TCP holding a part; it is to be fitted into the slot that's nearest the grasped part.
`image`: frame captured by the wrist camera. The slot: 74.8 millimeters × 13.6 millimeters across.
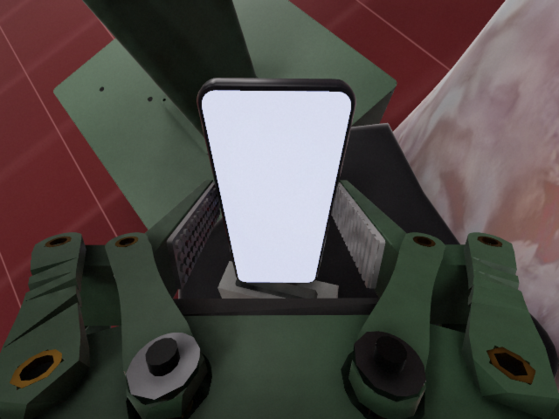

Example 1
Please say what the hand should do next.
Swing the part's rear end 3° nearer to the camera, pivoting on its leading end. Twist it 13° clockwise, as seen from its rear end. Move the part 4.1 mm nearer to the camera. Then guide it straight in.
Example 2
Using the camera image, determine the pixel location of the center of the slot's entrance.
(275,288)
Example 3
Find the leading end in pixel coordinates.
(276,279)
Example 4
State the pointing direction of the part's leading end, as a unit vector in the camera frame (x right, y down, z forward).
[-0.01, 0.72, 0.70]
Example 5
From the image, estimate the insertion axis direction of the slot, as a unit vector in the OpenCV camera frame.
[0.00, 0.68, 0.73]
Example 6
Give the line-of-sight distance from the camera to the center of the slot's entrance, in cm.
23.0 cm
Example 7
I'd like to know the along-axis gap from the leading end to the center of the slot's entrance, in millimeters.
8.3 mm
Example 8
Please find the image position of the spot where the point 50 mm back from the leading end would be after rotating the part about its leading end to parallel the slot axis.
(276,248)
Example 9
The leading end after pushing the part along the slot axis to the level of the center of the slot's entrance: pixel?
(276,283)
